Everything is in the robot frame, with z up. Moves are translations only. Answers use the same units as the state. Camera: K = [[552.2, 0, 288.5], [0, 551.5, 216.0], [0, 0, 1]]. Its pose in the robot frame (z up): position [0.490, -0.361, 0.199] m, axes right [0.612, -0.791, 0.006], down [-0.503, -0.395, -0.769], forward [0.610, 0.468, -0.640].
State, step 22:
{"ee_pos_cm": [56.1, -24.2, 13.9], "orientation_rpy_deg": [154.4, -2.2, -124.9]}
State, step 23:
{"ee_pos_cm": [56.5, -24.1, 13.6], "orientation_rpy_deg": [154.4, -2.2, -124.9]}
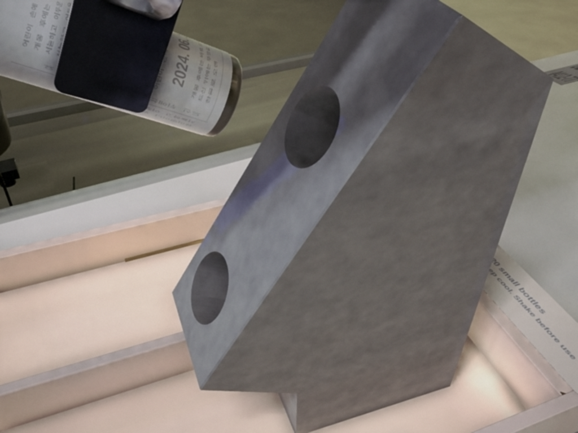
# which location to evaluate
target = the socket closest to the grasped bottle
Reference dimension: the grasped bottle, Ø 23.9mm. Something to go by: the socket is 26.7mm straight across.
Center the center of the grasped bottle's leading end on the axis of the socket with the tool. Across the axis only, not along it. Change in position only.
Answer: [0.0, -0.2, 0.2]

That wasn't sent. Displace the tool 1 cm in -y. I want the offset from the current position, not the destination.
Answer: [0.0, -1.0, 0.0]

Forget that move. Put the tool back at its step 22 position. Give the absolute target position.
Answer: [56.1, -24.2, 13.9]
